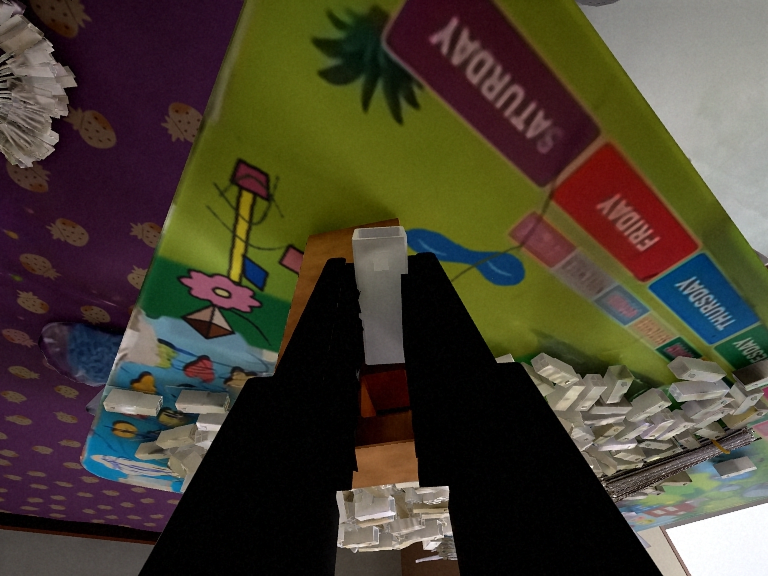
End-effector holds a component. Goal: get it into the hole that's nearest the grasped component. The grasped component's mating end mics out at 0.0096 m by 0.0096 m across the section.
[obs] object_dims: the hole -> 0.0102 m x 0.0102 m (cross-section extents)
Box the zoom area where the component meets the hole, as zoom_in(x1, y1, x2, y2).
zoom_in(270, 170, 540, 440)
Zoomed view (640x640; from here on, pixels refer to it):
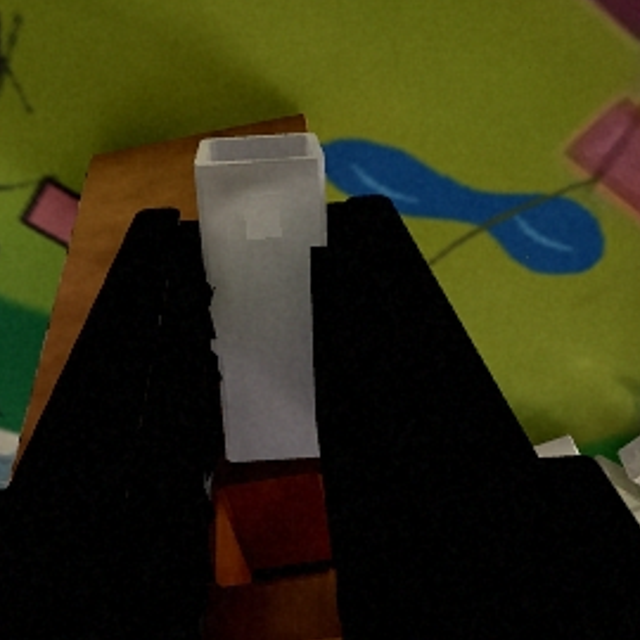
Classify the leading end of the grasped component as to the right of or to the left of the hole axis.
right
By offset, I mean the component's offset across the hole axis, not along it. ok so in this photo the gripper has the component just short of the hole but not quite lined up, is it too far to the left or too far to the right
too far to the right
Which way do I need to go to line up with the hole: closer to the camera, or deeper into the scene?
Closer to the camera.
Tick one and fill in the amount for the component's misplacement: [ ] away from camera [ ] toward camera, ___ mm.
Away from camera, 5.2 mm
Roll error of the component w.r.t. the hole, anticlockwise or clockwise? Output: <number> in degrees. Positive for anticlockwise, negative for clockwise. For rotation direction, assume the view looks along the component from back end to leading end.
+1.1
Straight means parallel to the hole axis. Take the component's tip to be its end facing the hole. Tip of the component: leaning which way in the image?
Left
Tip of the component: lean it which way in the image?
Right
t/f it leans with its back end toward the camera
false
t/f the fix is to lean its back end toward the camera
true
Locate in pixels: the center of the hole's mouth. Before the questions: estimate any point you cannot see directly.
[271, 526]
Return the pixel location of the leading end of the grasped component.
[276, 431]
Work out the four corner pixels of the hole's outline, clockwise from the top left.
[217, 487], [322, 471], [333, 571], [216, 587]
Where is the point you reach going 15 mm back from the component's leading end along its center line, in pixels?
[266, 277]
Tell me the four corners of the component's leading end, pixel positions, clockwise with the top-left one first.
[229, 408], [320, 403], [329, 456], [226, 462]
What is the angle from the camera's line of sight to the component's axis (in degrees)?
57.2
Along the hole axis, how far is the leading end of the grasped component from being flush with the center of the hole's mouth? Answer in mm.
6.1 mm
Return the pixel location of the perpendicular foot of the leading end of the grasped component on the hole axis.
[258, 487]
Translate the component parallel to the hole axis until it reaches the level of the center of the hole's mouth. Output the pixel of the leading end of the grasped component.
[288, 471]
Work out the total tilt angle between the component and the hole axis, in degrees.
20.0
